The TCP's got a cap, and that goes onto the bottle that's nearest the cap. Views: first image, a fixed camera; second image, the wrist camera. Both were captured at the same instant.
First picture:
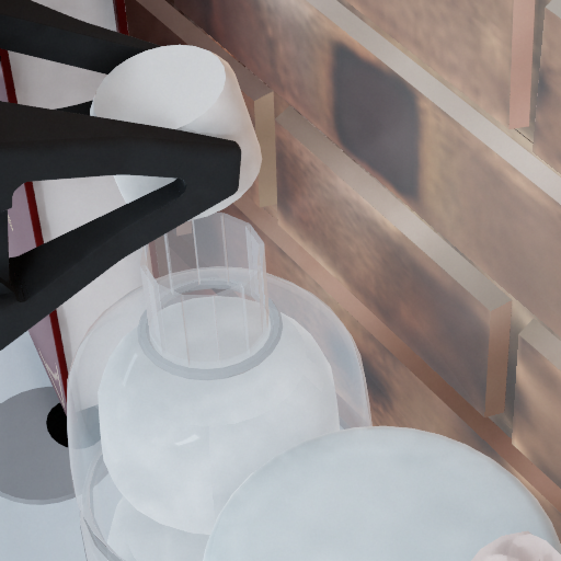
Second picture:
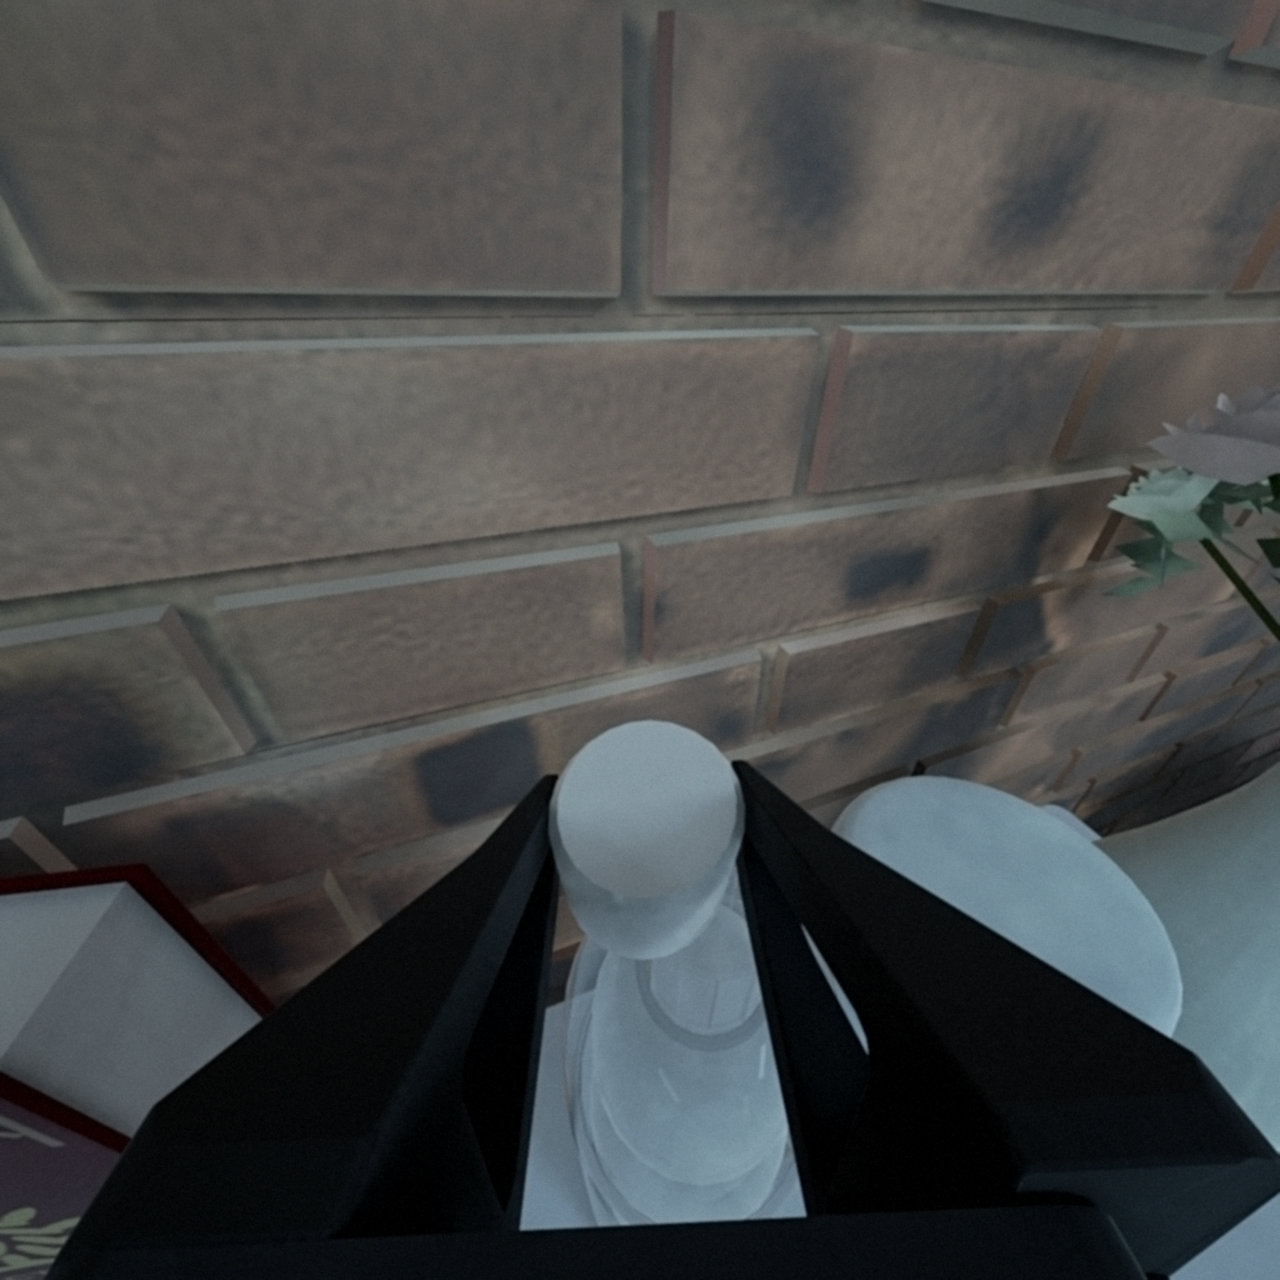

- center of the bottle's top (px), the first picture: (202, 254)
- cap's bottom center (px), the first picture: (190, 170)
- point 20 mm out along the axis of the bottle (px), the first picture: (196, 197)
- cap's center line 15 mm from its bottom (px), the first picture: (173, 129)
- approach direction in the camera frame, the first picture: [0.04, 0.70, 0.72]
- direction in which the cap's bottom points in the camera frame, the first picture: [0.25, 0.64, 0.73]
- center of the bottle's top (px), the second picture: (713, 905)
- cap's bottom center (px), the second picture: (646, 861)
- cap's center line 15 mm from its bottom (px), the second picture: (646, 833)
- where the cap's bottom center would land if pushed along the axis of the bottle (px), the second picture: (645, 897)
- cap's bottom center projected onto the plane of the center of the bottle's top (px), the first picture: (195, 212)
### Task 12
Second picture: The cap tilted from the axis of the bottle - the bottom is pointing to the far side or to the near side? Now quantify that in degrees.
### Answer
12° to the far side
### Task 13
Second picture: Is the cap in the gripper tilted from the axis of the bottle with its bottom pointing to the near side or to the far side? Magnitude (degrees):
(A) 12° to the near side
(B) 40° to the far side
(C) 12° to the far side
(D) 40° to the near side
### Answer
C
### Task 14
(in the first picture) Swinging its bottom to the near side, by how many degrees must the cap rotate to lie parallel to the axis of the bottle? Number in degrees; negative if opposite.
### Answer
+1
